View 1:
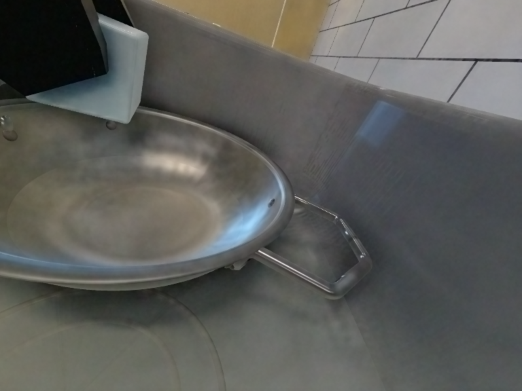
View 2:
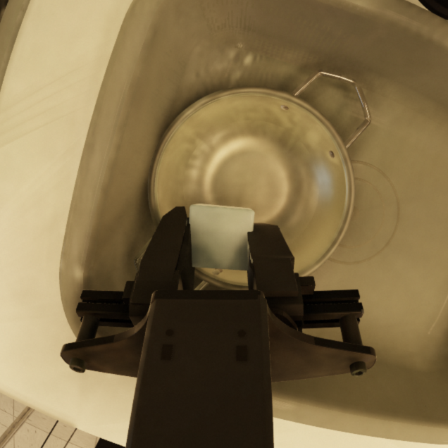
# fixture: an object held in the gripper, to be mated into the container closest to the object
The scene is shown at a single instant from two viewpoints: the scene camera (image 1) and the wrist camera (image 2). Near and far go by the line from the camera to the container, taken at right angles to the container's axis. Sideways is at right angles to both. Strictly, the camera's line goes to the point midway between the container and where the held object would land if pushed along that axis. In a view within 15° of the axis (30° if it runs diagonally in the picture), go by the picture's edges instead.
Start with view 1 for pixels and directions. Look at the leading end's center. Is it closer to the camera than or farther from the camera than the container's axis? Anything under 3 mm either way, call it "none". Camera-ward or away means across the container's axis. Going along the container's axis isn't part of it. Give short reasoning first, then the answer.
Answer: Leading end at x=93, y=102, container at x=154, y=151
Gap along the axis ≈ 8.1 mm
Pushed straight in, it lands at x=95, y=127
Its miss has a component of 17.2 px farther from the camera
Scale that way ≈ 1.21 px/mm
Offset = 17.2 / 1.21 = 14.2 mm
Answer: Farther
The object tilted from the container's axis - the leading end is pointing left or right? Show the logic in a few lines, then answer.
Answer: Leading end at x=93, y=102
10 mm back along its center line: x=93, y=68
If it were straight, that would be at x=91, y=67
The difference has a component of 2.7 px right
At about 4.38 px/mm, that's 2.7 / 4.38 = 0.6 mm
Its rear end leans asin(0.6 / 10) = 3° that way, so its leading end points left
Answer: Left
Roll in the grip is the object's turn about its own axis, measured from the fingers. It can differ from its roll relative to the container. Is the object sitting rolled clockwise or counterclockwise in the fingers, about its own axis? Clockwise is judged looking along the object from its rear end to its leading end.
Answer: Clockwise
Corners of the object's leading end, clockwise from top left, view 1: x=21, y=100, x=60, y=81, x=140, y=104, x=130, y=126
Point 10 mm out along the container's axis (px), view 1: x=156, y=121
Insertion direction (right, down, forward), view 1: [-0.31, 0.81, 0.49]
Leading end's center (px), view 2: x=222, y=231
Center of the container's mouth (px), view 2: x=251, y=190
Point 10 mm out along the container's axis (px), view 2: x=251, y=192
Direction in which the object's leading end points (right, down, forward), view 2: [0.06, -0.12, 0.99]
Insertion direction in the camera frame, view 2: [0.08, -0.18, 0.98]
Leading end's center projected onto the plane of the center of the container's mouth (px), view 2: x=223, y=228
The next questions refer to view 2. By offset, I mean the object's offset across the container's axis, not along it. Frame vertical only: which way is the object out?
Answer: Toward the bottom
